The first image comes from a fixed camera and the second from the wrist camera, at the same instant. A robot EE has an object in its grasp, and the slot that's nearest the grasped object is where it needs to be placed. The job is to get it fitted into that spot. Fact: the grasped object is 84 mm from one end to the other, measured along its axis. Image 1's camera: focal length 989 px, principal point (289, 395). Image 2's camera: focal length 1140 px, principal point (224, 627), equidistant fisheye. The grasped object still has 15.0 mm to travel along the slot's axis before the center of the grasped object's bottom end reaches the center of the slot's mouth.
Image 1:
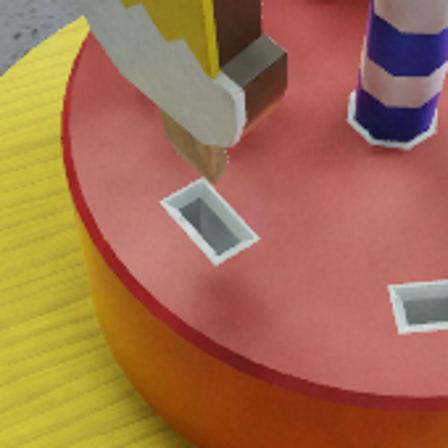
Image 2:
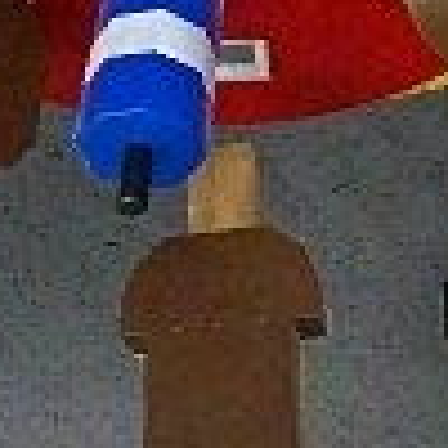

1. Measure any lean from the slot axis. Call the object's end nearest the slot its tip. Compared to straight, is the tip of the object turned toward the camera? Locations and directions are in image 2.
Yes
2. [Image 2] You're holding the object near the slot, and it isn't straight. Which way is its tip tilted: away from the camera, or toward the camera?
toward
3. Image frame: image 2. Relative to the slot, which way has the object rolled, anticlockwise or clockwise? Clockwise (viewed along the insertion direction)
Anticlockwise
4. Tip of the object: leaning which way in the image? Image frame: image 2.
Left
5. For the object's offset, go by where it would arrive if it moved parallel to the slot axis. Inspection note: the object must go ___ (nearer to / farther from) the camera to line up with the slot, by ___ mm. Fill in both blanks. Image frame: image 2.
Nearer to, 2 mm
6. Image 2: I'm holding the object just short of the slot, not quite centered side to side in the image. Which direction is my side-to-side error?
Rightward.
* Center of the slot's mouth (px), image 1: (209, 220)
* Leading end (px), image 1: (199, 167)
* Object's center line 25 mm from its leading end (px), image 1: (178, 36)
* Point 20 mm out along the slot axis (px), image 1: (208, 125)
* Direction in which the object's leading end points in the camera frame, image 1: [0.00, 0.35, 0.94]
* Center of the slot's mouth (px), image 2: (219, 61)
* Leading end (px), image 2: (224, 146)
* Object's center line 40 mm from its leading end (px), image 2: (224, 410)
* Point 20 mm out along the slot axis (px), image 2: (210, 162)
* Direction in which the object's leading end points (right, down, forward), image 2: [0.00, -0.98, 0.18]
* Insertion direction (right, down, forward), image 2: [0.06, -0.95, 0.29]
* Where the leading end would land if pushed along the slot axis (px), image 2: (230, 72)
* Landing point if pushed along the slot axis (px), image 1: (200, 234)
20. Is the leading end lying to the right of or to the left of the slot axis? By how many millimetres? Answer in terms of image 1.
Left, 1 mm
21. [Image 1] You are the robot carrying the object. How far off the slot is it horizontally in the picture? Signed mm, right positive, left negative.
-1 mm
